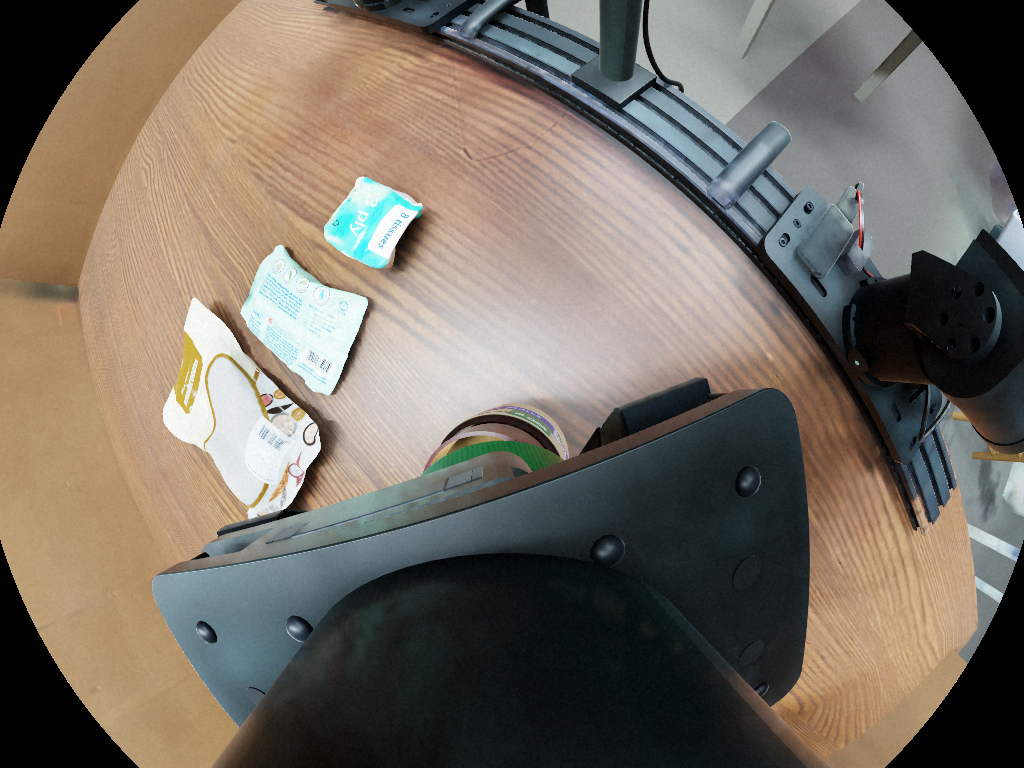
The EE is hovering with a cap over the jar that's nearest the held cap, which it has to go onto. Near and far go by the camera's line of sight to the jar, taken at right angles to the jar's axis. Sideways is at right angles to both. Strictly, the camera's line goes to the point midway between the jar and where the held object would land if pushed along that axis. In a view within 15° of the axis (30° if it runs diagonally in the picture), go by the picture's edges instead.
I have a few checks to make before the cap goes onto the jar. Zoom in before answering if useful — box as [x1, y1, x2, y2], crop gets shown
[320, 350, 660, 690]
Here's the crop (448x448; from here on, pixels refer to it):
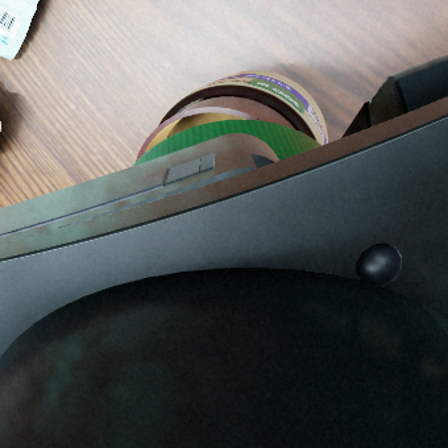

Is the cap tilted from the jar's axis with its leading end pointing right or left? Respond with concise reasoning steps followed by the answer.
Leading end at (234, 231)
10 mm back along its center line: (239, 254)
If it were straight, that would be at (226, 247)
The difference has a component of 14.7 px right
At about 3.91 px/mm, that's 14.7 / 3.91 = 3.8 mm
Its rear end leans asin(3.8 / 10) = 22° that way, so its leading end points left
=> left
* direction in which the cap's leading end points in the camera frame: [-0.15, -0.25, 0.96]
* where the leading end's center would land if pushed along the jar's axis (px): (250, 201)
